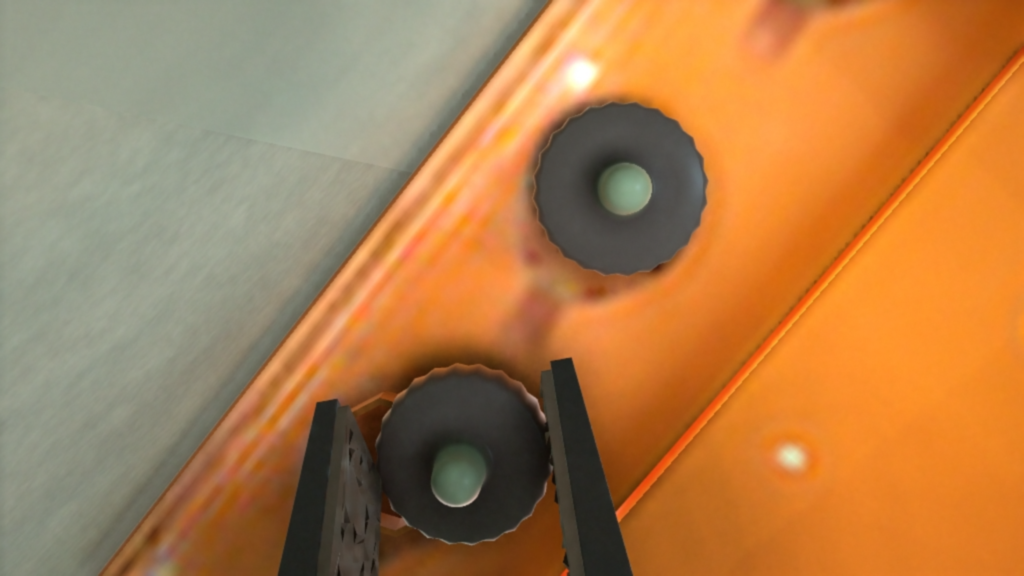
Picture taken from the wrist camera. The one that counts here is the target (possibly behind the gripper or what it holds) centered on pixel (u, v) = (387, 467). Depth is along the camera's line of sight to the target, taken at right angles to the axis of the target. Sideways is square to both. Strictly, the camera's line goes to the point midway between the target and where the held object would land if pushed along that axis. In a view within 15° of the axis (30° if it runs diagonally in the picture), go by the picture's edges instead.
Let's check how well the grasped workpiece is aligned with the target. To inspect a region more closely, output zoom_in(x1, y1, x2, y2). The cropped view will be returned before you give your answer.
zoom_in(260, 116, 720, 576)
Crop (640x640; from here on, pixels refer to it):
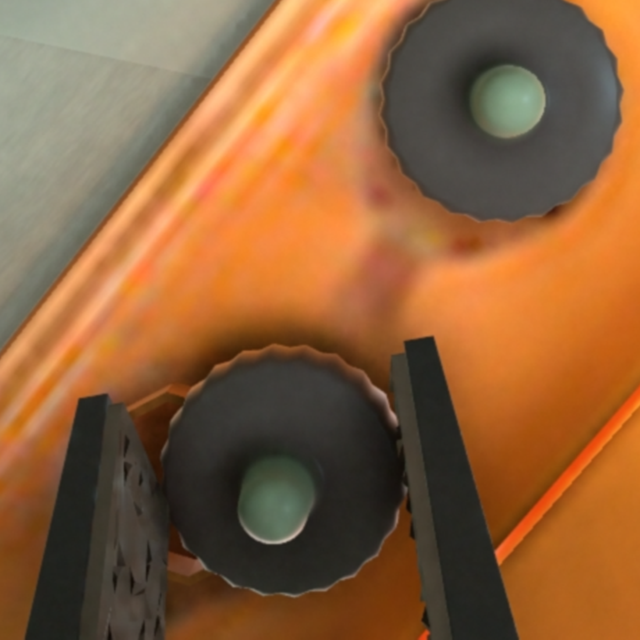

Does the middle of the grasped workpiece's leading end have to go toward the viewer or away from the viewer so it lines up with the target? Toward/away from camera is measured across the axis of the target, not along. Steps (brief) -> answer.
Leading end at (287, 460), target at (177, 489)
Gap along the axis ≈ 3.1 mm
Pushed straight on, it lands at (289, 454)
Its miss has a component of 79.9 px toward the viewer
Scale that way ≈ 6.35 px/mm
Offset = 79.9 / 6.35 = 12.6 mm
Answer: Away

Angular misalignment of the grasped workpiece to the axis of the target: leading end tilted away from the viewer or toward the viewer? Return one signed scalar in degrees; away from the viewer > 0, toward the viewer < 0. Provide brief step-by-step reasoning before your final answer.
Leading end at (287, 460)
20 mm back along its center line: (274, 504)
If it were straight, that would be at (272, 505)
The difference has a component of 2.0 px toward the viewer
At about 7.34 px/mm, that's 2.0 / 7.34 = 0.3 mm
Its tail end leans asin(0.3 / 20) = 1° that way, so its leading end points away from the viewer
Answer: +1
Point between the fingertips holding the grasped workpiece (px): (274, 435)
